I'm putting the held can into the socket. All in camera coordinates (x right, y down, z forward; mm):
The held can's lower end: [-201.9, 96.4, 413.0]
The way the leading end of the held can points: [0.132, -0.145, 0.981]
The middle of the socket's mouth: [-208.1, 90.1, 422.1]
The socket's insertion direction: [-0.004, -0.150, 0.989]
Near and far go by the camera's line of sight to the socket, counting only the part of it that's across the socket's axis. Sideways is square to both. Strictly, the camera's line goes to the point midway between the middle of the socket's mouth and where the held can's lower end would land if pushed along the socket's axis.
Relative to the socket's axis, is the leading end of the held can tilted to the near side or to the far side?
near side
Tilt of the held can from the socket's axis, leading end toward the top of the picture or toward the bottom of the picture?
down
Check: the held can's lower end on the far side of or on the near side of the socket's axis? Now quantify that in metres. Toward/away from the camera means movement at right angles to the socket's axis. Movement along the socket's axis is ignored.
near side, 0.0020 m
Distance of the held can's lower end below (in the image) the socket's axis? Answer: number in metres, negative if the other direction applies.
+0.0076
